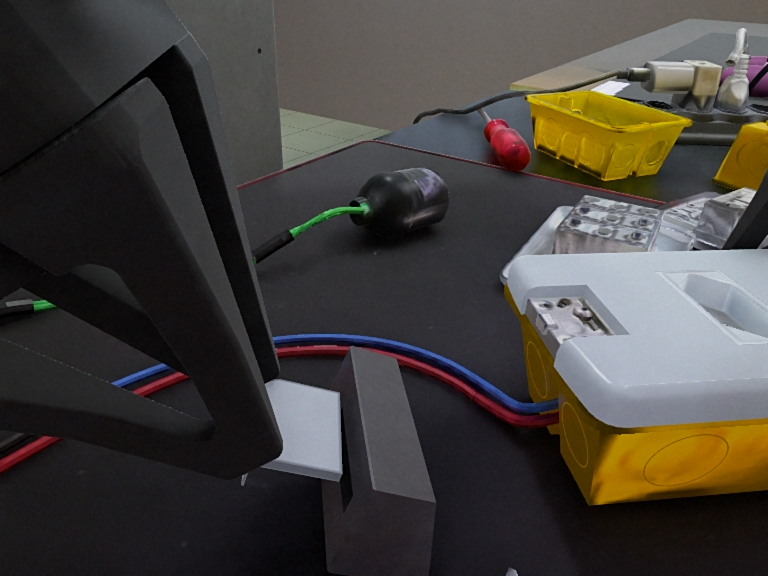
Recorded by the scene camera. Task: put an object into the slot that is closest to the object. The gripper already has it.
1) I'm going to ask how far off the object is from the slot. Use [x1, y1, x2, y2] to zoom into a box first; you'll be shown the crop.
[210, 320, 440, 550]
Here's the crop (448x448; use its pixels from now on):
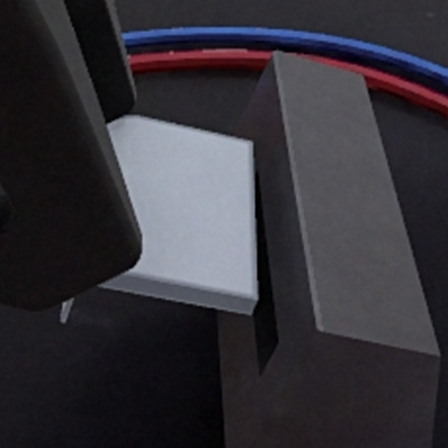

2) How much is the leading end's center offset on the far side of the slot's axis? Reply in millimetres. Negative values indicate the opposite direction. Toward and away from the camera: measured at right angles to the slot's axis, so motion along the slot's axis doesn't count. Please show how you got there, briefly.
Leading end at [252, 221], slot at [258, 264]
Gap along the axis ≈ 3.9 mm
Pushed straight in, it lands at [281, 228]
Its miss has a component of 14.0 px toward the camera
Scale that way ≈ 2.52 px/mm
Offset = 14.0 / 2.52 = 5.6 mm
Answer: -5.6

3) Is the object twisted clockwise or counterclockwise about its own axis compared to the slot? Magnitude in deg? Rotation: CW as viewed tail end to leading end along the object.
3° clockwise

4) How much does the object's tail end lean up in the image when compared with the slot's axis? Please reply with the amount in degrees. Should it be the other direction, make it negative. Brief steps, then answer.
Leading end at [252, 221]
10 mm back along its center line: [174, 205]
If it were straight, that would be at [175, 203]
The difference has a component of 2.0 px down in the image
At about 8.48 px/mm, that's 2.0 / 8.48 = 0.2 mm
Its tail end leans asin(0.2 / 10) = 1° that way, so its leading end points up in the image
Answer: -1

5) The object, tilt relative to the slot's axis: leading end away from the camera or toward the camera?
Toward
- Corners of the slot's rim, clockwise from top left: [257, 169], [278, 342], [259, 377], [241, 200]
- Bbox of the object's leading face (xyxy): [247, 141, 258, 315]
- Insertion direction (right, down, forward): [0.90, 0.30, 0.31]
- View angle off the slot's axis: 72°
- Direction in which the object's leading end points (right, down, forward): [0.93, 0.26, 0.24]
